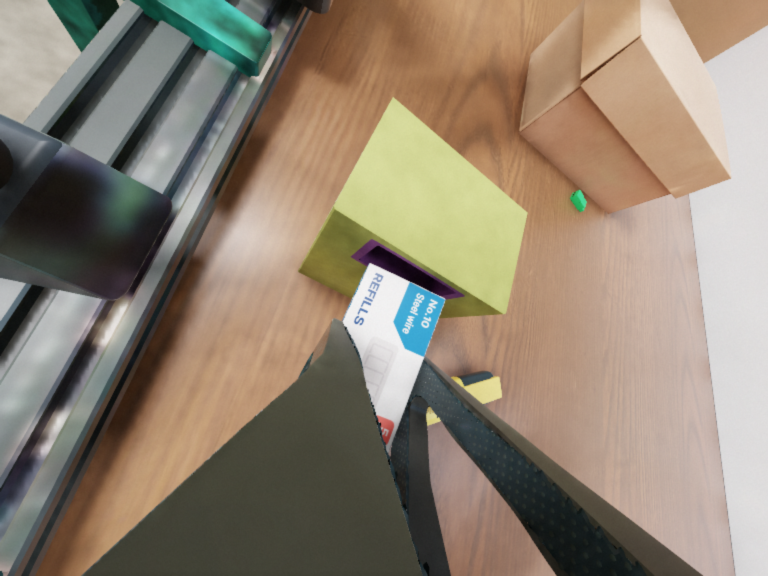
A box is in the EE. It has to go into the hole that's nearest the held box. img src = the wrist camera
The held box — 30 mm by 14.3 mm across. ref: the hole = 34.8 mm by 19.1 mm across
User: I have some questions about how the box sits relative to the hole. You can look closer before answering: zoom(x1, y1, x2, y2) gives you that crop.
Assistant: zoom(310, 190, 510, 390)
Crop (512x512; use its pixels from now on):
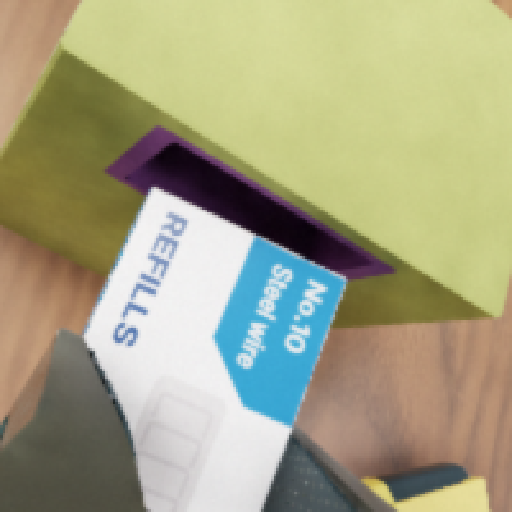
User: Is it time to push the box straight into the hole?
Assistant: No. Tilt the box's rear end 2° right and 6° toward the camera, pivoting on its leading end. Roll it 13° clockwise, as seen from its rear end. Then guide it straight in.
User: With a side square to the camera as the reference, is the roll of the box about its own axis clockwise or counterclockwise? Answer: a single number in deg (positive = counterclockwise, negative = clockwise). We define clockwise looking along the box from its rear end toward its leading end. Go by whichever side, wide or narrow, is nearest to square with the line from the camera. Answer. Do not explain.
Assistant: -11
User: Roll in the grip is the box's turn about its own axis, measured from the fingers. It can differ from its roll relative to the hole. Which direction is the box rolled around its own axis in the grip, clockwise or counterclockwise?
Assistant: counterclockwise
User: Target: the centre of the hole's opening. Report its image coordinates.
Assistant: [246, 219]
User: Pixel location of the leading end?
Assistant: [239, 240]
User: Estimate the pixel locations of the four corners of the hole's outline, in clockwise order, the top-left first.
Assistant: [123, 178], [175, 140], [377, 263], [299, 278]
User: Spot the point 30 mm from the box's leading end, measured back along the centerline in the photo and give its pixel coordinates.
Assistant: [156, 438]
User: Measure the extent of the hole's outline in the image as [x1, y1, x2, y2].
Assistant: [123, 140, 377, 278]
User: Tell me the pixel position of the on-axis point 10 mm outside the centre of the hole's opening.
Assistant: [224, 280]
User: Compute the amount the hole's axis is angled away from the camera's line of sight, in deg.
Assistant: 67°
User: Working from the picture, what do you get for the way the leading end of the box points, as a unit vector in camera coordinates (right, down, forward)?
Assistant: [0.39, -0.89, 0.22]
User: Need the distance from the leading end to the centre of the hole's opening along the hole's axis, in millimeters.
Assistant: 3.7 mm
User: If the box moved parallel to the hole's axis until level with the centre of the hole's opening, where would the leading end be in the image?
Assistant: [247, 219]
